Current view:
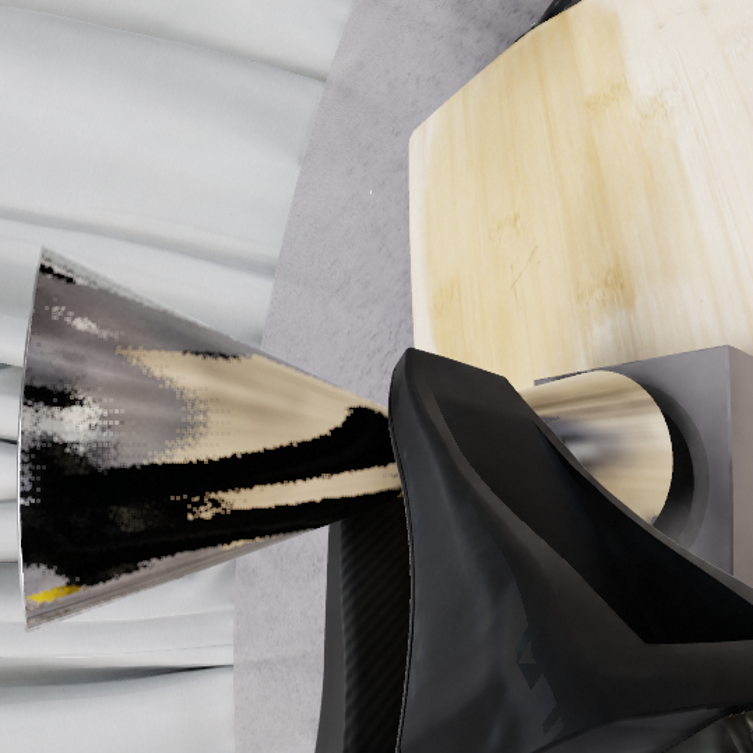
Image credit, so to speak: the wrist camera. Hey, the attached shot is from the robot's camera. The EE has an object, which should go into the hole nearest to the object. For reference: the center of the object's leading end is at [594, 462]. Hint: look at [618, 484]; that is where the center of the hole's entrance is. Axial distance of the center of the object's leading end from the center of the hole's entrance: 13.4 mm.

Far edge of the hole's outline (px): [554, 478]
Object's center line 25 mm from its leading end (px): [516, 460]
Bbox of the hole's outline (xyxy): [554, 398, 694, 571]
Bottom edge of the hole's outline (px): [611, 570]
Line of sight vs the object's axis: 38°
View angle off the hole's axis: 37°
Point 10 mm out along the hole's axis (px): [592, 482]
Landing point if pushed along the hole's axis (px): [629, 465]
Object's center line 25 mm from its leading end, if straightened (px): [514, 454]
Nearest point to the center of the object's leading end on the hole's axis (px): [583, 482]
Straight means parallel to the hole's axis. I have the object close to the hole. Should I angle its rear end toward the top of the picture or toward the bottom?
Top
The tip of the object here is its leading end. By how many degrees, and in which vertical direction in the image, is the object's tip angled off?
3° up
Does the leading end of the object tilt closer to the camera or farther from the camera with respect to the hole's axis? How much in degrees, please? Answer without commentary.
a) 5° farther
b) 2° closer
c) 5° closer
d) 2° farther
d
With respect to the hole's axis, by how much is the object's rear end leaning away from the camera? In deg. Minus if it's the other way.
-2
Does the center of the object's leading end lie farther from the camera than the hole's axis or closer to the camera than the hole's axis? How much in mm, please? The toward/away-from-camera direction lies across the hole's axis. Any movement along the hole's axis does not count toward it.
2.8 mm closer
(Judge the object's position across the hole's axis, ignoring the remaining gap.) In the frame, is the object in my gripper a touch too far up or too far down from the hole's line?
up
